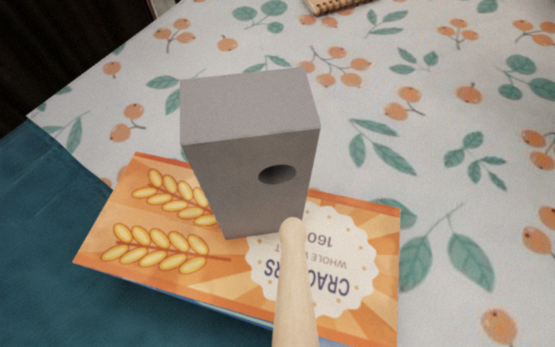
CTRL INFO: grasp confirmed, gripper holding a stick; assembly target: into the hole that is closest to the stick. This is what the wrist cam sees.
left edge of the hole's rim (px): [258, 178]
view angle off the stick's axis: 53 degrees
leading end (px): [292, 219]
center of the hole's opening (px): [277, 175]
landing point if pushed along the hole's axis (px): [285, 180]
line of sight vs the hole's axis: 61 degrees
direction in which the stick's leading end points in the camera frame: [0.02, -0.70, 0.71]
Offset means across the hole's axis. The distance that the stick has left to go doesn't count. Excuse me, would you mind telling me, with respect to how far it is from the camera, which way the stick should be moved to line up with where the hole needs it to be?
Nearer the camera
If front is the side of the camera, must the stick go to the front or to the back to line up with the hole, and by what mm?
To the front, 6 mm.
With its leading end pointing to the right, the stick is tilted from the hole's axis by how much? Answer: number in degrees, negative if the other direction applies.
+8
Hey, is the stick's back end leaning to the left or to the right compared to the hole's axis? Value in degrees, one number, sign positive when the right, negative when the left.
-8
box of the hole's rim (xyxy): [258, 164, 296, 184]
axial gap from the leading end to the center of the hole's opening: 1.9 cm
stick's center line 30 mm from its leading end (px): [294, 290]
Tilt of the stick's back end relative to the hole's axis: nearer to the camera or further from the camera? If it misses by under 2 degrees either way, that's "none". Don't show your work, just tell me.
nearer
